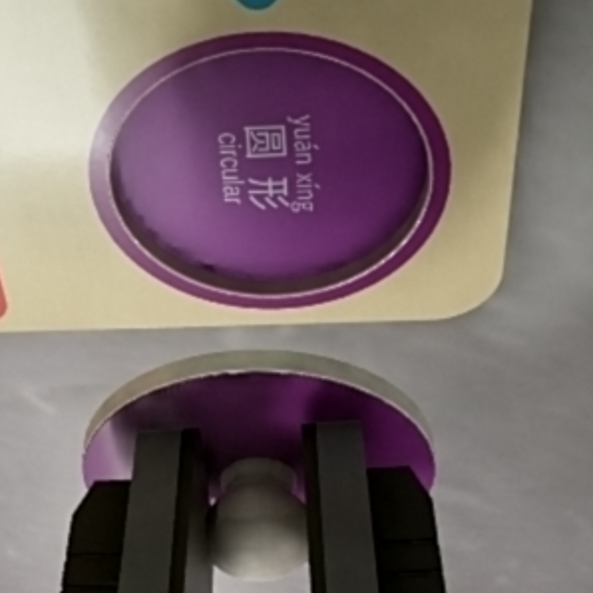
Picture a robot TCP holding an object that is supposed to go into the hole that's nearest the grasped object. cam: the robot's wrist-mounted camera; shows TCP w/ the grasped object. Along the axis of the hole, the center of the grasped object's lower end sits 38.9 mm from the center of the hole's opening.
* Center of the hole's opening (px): (269, 183)
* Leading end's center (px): (258, 456)
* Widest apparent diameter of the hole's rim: 317 px
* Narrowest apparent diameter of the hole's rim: 241 px
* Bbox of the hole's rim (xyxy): [112, 54, 429, 295]
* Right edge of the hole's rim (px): (430, 185)
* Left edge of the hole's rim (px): (109, 182)
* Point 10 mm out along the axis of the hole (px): (268, 234)
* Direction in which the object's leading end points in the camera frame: [0.01, -0.78, 0.63]
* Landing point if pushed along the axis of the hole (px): (262, 237)
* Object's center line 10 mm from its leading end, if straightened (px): (257, 524)

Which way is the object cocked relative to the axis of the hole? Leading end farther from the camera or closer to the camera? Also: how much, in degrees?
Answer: 4° closer

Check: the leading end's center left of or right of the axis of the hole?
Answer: Left

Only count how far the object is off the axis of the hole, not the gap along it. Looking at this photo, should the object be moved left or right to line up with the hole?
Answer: It should be moved right.

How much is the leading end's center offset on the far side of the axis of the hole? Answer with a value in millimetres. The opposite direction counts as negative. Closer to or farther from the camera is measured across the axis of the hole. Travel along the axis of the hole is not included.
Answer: 10

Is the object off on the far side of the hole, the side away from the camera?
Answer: Yes
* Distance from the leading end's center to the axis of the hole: 10 mm
